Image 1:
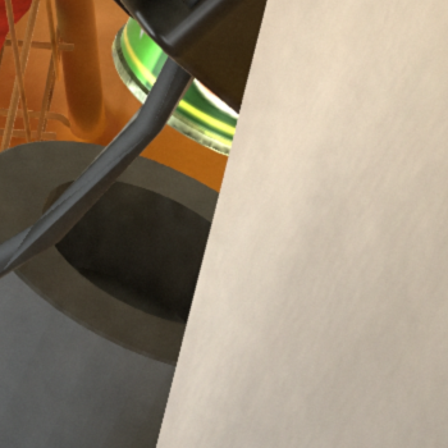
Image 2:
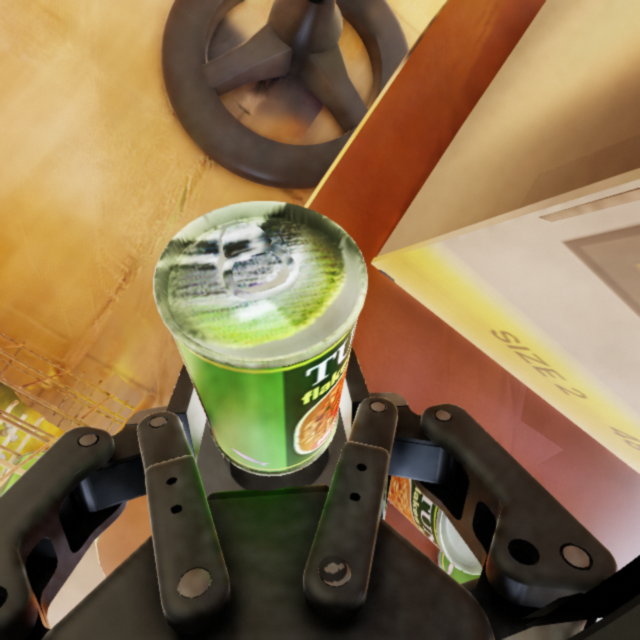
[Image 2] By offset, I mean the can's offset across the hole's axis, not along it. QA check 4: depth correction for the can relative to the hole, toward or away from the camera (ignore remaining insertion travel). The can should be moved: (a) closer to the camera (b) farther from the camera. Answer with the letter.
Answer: b
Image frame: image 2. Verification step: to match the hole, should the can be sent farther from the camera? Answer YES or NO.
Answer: YES
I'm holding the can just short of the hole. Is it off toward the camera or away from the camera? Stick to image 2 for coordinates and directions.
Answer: It's off toward the camera.
